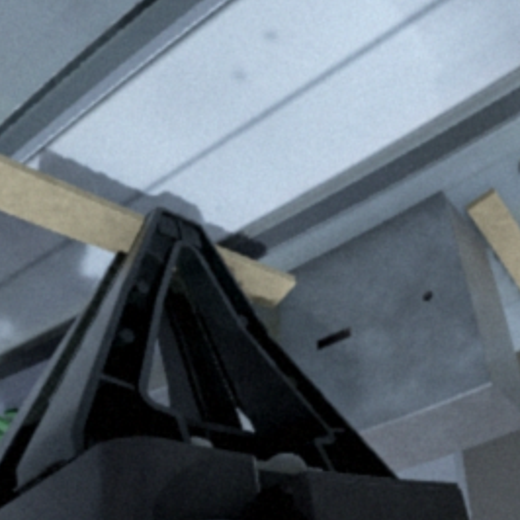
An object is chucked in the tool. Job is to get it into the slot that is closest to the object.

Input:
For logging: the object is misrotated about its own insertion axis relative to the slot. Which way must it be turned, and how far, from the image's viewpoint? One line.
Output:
clockwise 10 degrees

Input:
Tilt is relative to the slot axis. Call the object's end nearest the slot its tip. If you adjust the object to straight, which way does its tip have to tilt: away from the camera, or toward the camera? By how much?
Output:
Away from the camera, 2 degrees

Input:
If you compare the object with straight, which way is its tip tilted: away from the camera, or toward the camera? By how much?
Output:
Toward the camera, 2 degrees

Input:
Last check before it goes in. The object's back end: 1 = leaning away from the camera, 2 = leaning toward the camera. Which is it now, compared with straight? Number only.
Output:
1

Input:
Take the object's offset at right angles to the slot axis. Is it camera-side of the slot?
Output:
Yes.

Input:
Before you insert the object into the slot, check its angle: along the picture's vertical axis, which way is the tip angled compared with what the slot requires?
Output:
Up

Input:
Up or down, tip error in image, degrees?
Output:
Up 15°
